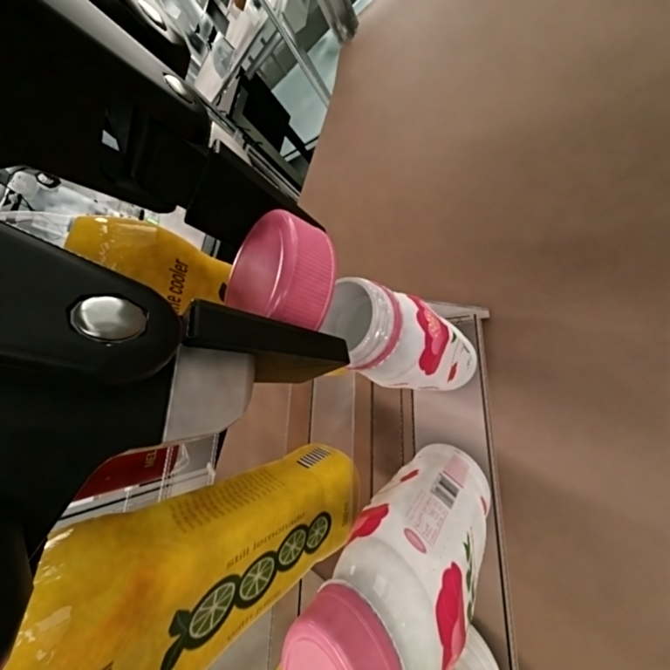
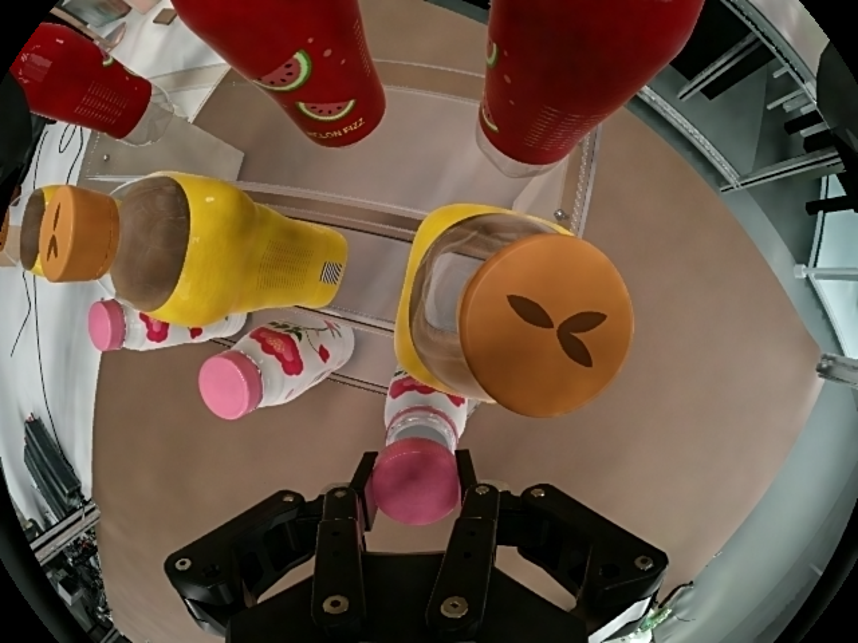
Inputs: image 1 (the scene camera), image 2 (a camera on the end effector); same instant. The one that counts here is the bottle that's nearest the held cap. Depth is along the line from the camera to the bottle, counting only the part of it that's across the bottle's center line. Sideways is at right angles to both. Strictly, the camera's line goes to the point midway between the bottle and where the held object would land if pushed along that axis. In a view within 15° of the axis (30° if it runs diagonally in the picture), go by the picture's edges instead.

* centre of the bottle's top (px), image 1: [338, 317]
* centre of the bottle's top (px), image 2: [419, 451]
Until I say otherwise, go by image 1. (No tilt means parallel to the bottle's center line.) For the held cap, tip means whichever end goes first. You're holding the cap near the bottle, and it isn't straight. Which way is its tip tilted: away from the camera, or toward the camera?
toward
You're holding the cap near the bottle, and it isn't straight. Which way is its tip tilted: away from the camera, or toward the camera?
toward
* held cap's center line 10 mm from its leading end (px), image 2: [415, 488]
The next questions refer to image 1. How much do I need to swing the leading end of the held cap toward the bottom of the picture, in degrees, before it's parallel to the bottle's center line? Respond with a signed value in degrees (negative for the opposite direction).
+2
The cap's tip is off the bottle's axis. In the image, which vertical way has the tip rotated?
Up
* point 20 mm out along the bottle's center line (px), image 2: [416, 470]
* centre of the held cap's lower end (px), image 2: [416, 478]
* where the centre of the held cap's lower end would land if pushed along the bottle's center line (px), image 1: [339, 316]
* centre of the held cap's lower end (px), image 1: [287, 294]
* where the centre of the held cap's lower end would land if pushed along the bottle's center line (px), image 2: [420, 452]
